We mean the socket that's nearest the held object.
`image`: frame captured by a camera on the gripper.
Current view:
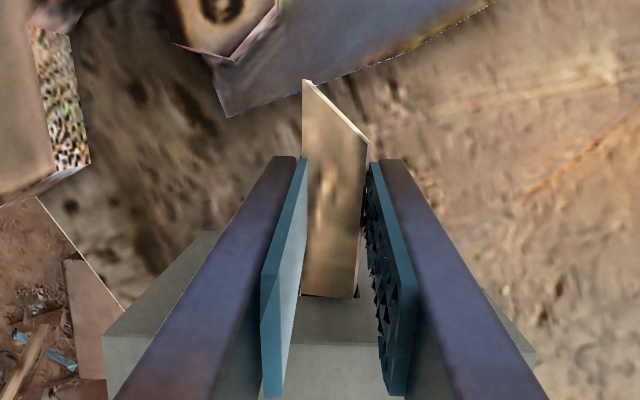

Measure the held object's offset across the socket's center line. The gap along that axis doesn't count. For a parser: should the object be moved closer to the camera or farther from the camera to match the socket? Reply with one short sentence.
It should be moved farther from the camera.

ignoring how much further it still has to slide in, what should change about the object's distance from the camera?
make it farther

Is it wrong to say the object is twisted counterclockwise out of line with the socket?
Yes

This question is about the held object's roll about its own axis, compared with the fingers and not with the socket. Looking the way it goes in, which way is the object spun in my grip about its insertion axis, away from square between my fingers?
Clockwise

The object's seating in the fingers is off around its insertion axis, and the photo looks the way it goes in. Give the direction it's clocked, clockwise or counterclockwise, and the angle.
clockwise, 11°
